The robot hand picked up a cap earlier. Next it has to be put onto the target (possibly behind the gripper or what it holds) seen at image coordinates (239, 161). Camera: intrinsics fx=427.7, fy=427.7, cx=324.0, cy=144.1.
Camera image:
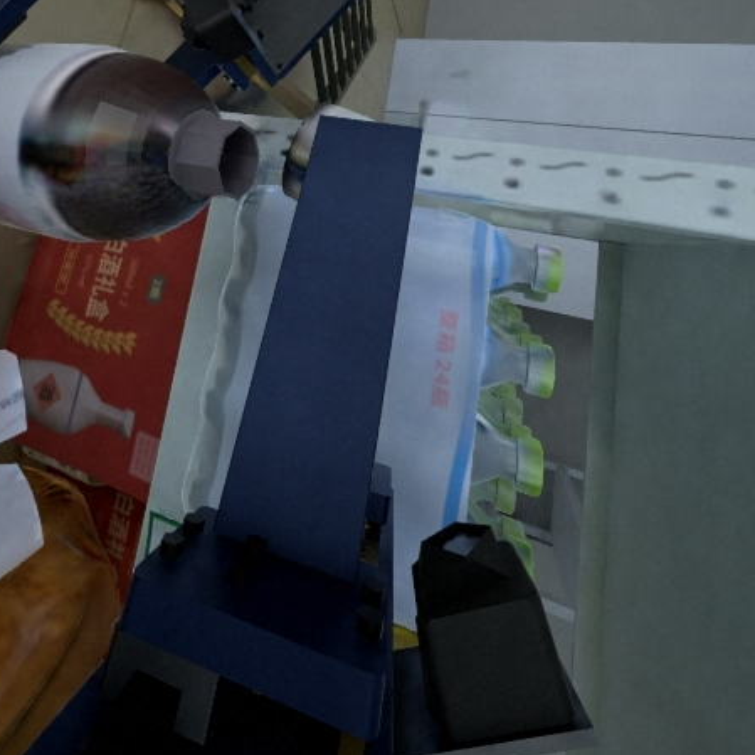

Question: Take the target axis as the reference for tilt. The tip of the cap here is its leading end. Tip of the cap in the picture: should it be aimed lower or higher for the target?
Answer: lower

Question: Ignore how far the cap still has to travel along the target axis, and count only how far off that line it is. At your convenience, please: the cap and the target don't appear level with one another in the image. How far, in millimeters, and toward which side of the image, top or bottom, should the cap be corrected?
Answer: Toward the bottom, 6.3 mm

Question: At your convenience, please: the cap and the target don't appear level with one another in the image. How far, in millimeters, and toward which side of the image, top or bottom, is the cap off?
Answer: Toward the top, 6.3 mm
